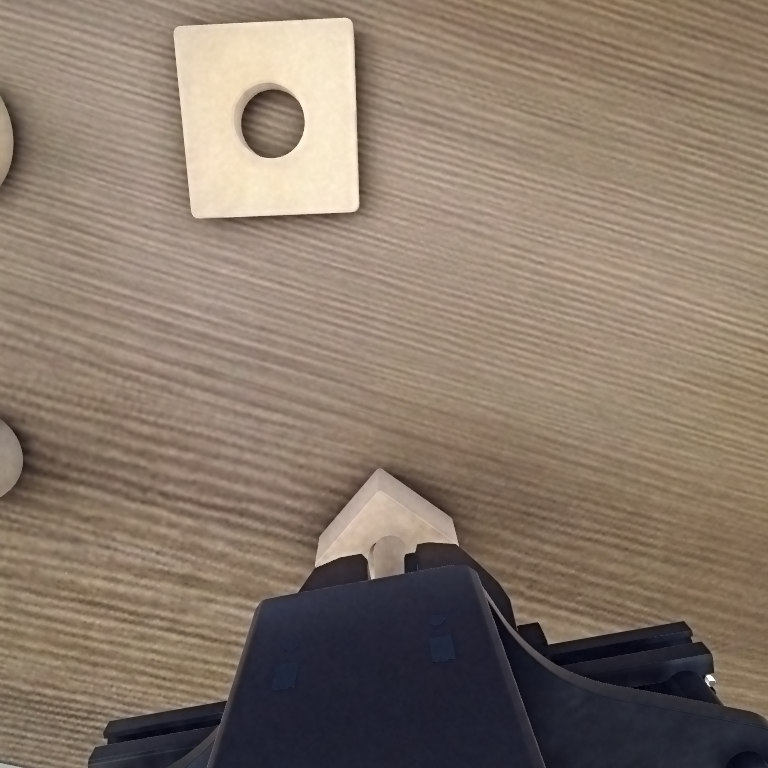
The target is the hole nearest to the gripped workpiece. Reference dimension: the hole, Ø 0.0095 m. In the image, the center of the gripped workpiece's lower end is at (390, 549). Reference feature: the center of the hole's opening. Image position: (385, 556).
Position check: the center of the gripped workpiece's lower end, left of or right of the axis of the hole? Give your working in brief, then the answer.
Leading end at (390, 549), hole at (385, 556)
Gap along the axis ≈ 9.1 mm
Pushed straight in, it lands at (389, 533)
Its miss has a component of 5.1 px right
Scale that way ≈ 3.55 px/mm
Offset = 5.1 / 3.55 = 1.4 mm
Answer: Right
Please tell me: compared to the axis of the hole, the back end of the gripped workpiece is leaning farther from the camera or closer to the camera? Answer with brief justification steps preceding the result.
Leading end at (390, 549)
10 mm back along its center line: (391, 567)
If it were straight, that would be at (391, 569)
The difference has a component of 2.0 px closer to the camera
At about 3.54 px/mm, that's 2.0 / 3.54 = 0.6 mm
Its back end leans asin(0.6 / 10) = 3° that way, so its leading end points farther from the camera
Answer: Closer
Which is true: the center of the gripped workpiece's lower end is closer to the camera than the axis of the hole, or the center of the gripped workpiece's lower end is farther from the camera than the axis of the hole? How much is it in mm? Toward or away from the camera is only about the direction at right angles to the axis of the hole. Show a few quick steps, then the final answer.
Leading end at (390, 549), hole at (385, 556)
Gap along the axis ≈ 9.1 mm
Pushed straight in, it lands at (389, 533)
Its miss has a component of 22.8 px closer to the camera
Scale that way ≈ 3.21 px/mm
Offset = 22.8 / 3.21 = 7.1 mm
Answer: 7.1 mm closer
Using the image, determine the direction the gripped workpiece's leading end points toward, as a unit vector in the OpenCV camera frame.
[-0.03, -0.20, 0.98]
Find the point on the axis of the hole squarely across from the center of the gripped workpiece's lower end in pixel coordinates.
(385, 573)
